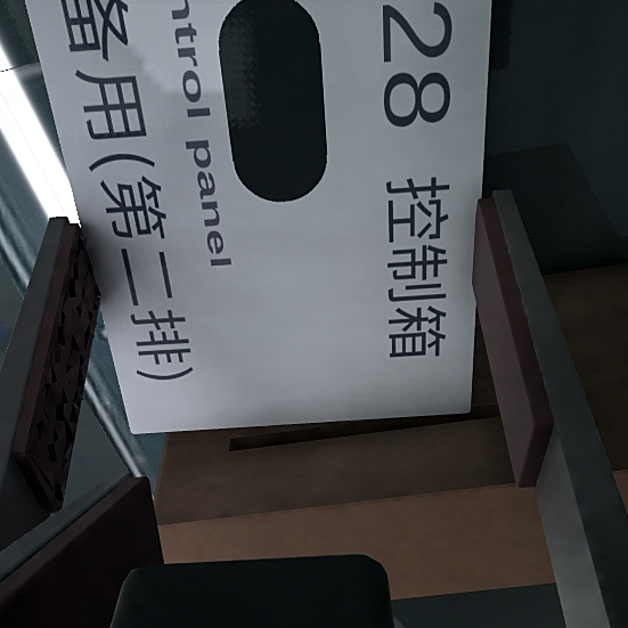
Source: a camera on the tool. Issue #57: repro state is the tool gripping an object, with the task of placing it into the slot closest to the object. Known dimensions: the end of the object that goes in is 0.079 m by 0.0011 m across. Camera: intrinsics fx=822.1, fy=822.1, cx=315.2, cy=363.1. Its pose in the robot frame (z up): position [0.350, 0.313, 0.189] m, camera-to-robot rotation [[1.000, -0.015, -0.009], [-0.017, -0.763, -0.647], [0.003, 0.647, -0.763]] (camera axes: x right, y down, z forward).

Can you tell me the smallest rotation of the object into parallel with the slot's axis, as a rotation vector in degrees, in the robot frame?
[6, 1, 7]

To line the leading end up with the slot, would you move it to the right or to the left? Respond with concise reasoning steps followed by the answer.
Leading end at [300, 423], slot at [399, 422]
Gap along the axis ≈ 4.9 mm
Pushed straight in, it lands at [304, 437]
Its miss has a component of 96.8 px to the left
Scale that way ≈ 4.25 px/mm
Offset = 96.8 / 4.25 = 22.8 mm
Answer: right

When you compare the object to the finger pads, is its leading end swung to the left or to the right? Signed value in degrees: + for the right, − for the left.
0

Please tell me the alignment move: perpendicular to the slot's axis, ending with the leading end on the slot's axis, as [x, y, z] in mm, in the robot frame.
[22.5, 3.7, -0.7]

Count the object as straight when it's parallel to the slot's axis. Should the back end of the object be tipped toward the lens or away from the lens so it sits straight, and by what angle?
Toward the lens, 5°

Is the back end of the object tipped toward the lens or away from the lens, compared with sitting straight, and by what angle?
Away from the lens, 5°

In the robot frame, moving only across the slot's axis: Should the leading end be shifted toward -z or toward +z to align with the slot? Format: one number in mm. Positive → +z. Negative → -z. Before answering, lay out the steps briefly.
Move to the right ≈ 22.8 mm, along [0.98, 0.16, -0.12]
Move further from the camera ≈ -1.9 mm, along [-0.11, -0.02, -0.99]
z: 22.8 × -0.12 + -1.9 × -0.99 = -0.9 mm
Answer: -0.9

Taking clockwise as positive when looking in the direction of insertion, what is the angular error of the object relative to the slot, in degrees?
-2°

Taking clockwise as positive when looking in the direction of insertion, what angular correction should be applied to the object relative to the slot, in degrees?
2°

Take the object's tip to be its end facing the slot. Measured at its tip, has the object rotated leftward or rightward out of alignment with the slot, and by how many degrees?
Leftward, 7°

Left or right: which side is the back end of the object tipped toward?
Right

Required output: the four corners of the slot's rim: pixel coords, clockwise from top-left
[230, 438], [576, 393], [581, 405], [228, 451]

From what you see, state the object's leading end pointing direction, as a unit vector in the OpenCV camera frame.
[0.06, 0.82, 0.56]

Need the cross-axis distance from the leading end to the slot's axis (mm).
22.8 mm
